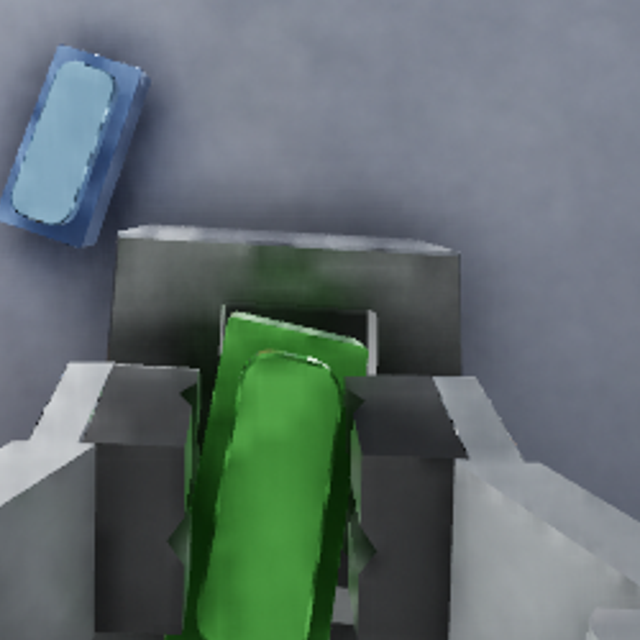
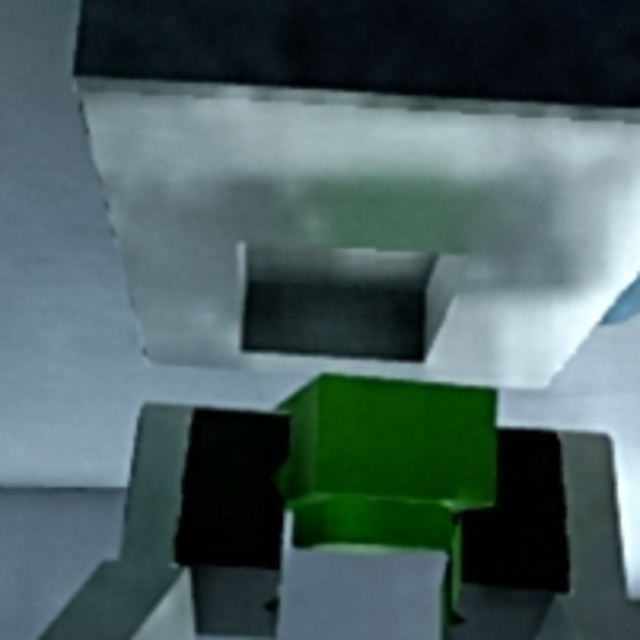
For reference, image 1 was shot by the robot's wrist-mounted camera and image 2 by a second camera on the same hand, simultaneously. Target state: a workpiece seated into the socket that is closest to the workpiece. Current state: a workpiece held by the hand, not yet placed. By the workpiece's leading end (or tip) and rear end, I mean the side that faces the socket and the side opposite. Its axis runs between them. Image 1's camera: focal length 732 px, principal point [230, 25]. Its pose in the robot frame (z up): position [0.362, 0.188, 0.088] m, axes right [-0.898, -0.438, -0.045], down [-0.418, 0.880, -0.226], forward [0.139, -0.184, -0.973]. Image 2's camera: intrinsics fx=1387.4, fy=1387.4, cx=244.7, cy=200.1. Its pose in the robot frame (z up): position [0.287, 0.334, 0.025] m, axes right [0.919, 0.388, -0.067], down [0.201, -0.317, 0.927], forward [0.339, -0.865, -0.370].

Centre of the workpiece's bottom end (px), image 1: [270, 467]
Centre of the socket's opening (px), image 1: [294, 455]
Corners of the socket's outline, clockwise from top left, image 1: [222, 301], [377, 310], [374, 626], [206, 611]
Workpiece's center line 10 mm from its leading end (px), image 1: [271, 490]
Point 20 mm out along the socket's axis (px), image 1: [302, 523]
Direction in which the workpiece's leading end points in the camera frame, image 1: [0.04, 0.33, 0.94]
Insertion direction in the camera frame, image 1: [0.04, 0.23, 0.97]
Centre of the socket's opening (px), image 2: [342, 310]
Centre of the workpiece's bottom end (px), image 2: [370, 401]
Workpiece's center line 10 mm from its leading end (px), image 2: [366, 505]
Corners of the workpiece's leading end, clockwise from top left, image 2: [264, 413], [321, 371], [501, 387], [409, 425]
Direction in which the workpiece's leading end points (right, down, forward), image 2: [0.06, -0.96, 0.27]
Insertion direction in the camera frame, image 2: [0.07, -0.93, 0.37]
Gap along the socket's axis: 9 mm
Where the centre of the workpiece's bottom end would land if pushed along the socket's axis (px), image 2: [373, 315]
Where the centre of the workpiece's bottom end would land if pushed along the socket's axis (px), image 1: [270, 442]

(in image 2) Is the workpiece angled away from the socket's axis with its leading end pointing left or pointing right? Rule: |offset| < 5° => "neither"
neither

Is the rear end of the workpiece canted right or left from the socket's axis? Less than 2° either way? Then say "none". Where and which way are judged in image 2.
none

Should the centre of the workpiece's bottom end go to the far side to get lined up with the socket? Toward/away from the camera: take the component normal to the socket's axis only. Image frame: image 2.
No

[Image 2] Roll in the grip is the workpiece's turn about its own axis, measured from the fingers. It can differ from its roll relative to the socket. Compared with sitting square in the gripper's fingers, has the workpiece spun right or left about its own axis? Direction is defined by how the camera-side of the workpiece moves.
Right

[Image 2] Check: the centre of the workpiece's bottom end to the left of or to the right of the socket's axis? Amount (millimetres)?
3 mm right

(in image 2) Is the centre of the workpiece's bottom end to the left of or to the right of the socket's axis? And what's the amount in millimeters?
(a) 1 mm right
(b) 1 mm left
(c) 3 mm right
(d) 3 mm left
c

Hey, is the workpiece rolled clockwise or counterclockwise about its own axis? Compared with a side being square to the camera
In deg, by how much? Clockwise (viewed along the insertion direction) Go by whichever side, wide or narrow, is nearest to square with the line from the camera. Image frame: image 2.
13° clockwise

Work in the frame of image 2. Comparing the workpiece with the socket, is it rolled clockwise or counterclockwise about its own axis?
Clockwise

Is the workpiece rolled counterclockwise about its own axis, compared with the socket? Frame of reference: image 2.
No

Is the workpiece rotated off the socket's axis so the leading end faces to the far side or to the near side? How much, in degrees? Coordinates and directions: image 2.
6° to the near side
